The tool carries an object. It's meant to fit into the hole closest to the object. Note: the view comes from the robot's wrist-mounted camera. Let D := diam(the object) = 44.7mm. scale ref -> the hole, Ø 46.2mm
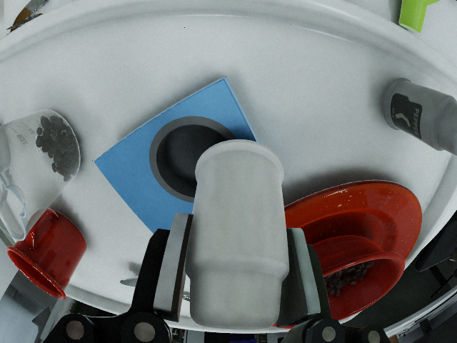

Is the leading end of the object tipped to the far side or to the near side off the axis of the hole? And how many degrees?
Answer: near side, 14.7°
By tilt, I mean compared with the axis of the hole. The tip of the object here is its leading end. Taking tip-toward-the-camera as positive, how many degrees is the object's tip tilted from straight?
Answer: 14.7 degrees
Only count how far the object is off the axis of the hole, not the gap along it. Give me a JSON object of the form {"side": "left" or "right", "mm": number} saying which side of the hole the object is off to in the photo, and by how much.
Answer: {"side": "right", "mm": 24.2}
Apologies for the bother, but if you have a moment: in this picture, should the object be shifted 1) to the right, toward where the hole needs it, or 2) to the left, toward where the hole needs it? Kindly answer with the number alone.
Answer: 2
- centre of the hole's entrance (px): [195, 164]
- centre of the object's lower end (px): [239, 174]
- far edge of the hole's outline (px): [192, 197]
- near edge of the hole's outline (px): [199, 124]
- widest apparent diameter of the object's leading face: 87 px
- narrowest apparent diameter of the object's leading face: 63 px
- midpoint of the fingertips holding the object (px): [237, 232]
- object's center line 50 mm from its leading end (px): [236, 271]
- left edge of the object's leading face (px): [196, 167]
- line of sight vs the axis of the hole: 29.1°
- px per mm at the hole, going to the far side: 1.6
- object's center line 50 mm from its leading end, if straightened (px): [242, 254]
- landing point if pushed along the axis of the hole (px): [239, 165]
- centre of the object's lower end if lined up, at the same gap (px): [191, 173]
